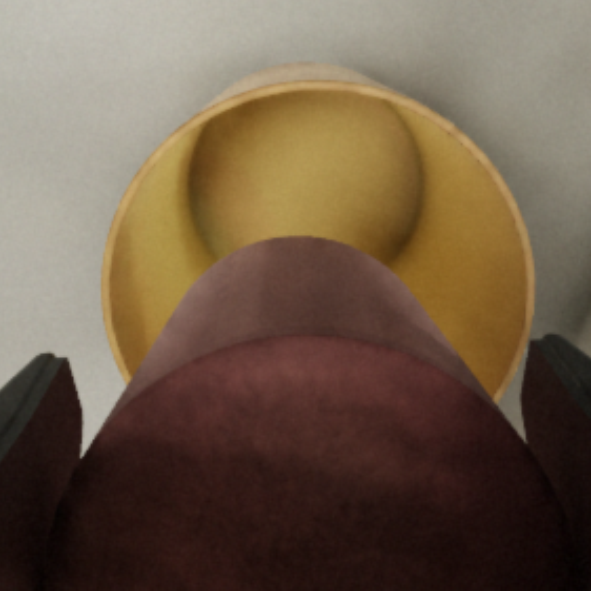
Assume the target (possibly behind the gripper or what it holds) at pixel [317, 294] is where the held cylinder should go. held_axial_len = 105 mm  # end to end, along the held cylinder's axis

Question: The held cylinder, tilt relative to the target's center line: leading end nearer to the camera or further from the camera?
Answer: Further

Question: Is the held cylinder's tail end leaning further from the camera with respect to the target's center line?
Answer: No

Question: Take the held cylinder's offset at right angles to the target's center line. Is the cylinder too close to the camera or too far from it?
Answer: Too far

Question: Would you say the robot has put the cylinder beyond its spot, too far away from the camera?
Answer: Yes
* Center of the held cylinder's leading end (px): (299, 376)
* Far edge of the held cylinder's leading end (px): (310, 517)
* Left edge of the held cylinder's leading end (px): (159, 386)
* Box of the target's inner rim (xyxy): [109, 91, 524, 486]
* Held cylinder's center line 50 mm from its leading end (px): (302, 451)
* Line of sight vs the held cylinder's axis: 10°
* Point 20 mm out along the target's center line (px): (321, 335)
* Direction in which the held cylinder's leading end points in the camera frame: [0.05, 0.03, 1.00]
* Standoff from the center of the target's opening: 27.4 mm
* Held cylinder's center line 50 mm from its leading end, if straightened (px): (308, 539)
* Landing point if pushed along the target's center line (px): (295, 314)
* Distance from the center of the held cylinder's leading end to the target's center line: 5.4 mm
